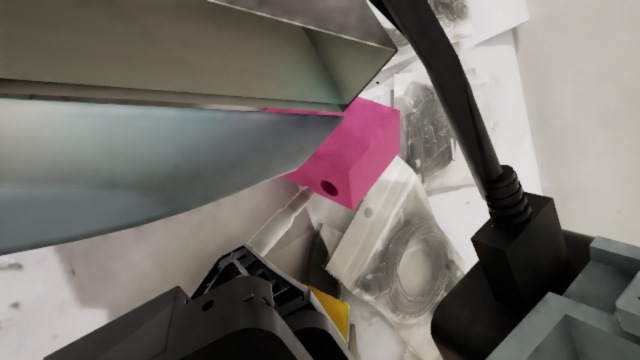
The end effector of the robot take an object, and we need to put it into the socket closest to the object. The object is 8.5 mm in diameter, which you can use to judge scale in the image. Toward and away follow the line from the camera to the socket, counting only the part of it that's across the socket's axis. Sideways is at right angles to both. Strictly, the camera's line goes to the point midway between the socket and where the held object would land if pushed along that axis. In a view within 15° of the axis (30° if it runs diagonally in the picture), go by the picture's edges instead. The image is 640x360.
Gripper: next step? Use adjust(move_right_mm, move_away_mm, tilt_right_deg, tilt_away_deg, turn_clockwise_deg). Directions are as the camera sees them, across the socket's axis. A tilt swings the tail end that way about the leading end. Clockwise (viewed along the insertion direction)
adjust(5.9, -8.8, 1, 1, 0)
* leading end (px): [309, 190]
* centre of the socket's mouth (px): [329, 188]
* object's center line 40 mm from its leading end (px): [250, 254]
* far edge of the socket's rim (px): [325, 192]
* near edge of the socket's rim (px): [332, 184]
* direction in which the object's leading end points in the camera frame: [0.58, -0.64, 0.50]
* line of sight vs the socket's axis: 61°
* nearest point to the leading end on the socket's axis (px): [325, 192]
